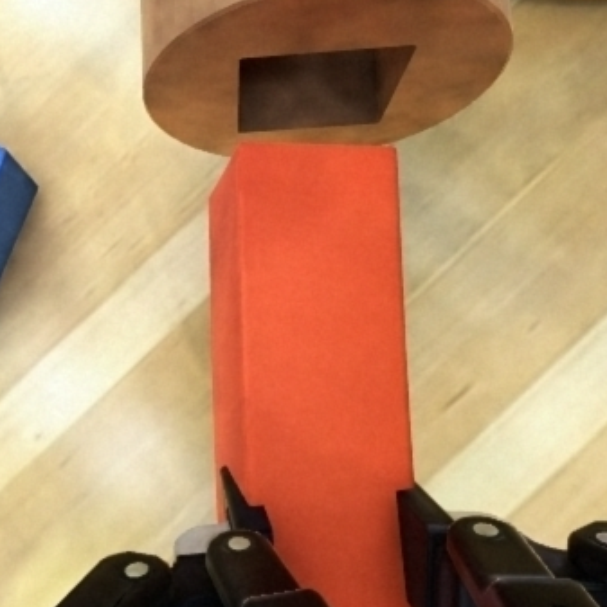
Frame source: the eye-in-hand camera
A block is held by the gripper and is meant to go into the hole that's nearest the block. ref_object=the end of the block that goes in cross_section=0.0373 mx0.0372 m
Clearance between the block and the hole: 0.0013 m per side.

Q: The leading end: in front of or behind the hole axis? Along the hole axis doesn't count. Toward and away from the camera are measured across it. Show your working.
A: Leading end at (293, 173), hole at (316, 94)
Gap along the axis ≈ 21.4 mm
Pushed straight in, it lands at (290, 91)
Its miss has a component of 6.6 px toward the viewer
Scale that way ≈ 1.88 px/mm
Offset = 6.6 / 1.88 = 3.5 mm
Final answer: In front

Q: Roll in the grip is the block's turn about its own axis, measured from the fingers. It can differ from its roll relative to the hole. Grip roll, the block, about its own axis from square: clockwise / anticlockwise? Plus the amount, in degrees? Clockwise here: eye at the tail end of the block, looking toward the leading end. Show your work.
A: Across its leading end, its midline runs from (221, 171) to (364, 175)
Square in the fingers, that would run from (219, 175) to (368, 171)
So it's rolled about 7° clockwise
Final answer: Clockwise, 7°

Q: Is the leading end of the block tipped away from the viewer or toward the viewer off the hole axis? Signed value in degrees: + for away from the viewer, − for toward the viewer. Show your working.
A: If it were straight, the block would be seen about 70° from end-on
It's seen about 70° from end-on
Its tail end leans 70 - 70 = 0°
Final answer: 0

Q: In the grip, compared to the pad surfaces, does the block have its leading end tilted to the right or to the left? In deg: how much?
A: Right, 3°

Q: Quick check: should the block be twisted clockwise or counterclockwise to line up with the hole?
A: counterclockwise

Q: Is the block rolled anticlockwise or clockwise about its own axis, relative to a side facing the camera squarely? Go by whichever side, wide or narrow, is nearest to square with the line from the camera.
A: Clockwise
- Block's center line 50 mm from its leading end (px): (302, 373)
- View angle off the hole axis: 64°
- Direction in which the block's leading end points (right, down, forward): [-0.02, -1.00, 0.09]
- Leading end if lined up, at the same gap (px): (320, 175)
